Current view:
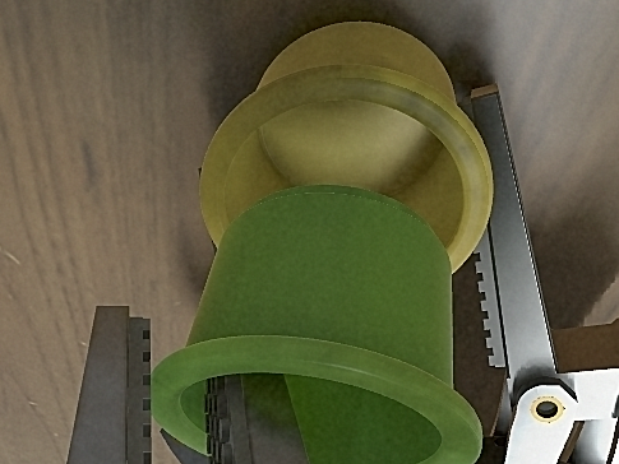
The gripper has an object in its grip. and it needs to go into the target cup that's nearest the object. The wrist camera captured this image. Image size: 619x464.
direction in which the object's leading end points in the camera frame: [0.21, -0.88, 0.44]
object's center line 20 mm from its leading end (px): (317, 355)
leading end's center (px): (332, 255)
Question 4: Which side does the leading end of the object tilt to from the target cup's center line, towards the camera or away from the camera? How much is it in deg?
13° towards
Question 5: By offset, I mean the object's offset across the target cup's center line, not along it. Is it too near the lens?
Yes
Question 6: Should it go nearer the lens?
No
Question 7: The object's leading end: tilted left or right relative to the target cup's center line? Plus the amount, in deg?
1° right
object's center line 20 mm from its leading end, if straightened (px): (321, 339)
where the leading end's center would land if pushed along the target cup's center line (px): (339, 204)
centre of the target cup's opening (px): (338, 212)
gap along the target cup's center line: 14.7 mm
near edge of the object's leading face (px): (342, 183)
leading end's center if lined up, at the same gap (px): (331, 263)
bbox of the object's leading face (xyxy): [231, 183, 441, 311]
